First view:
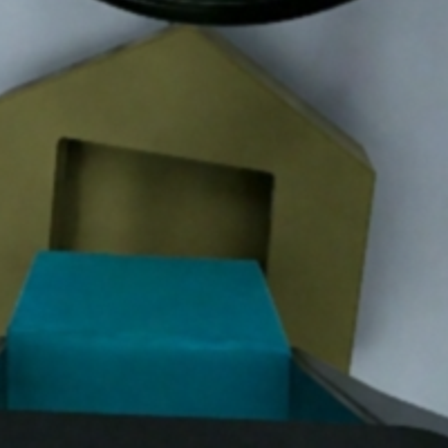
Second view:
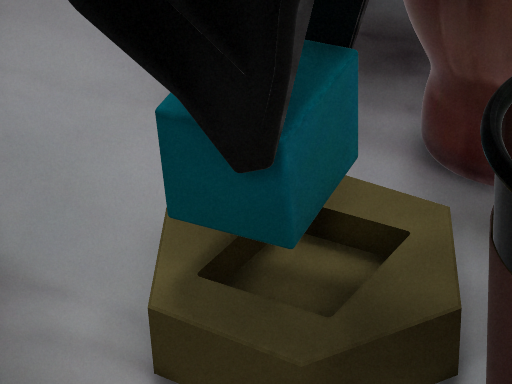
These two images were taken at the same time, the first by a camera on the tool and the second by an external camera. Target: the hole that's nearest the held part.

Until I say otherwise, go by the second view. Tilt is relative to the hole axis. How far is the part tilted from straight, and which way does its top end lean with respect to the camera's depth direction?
8 degrees, top end toward the camera

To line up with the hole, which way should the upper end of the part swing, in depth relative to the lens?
Away from the lens

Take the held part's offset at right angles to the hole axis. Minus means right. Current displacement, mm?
11.3 mm

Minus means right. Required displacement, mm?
-11.3 mm

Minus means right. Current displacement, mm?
11.3 mm

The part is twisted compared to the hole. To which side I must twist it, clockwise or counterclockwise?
Clockwise

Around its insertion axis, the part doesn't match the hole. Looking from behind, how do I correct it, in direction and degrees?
Clockwise by 4°

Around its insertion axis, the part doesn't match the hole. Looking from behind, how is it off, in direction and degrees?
Counter-clockwise by 4°

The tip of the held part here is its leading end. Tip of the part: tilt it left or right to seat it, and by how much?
Left by 3°

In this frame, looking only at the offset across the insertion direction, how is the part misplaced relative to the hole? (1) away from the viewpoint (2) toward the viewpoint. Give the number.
1

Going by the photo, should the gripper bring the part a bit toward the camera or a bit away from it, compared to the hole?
A bit toward the camera, 5.0 mm.

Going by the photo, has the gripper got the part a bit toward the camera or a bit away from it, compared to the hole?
A bit away from the camera, 5.0 mm.
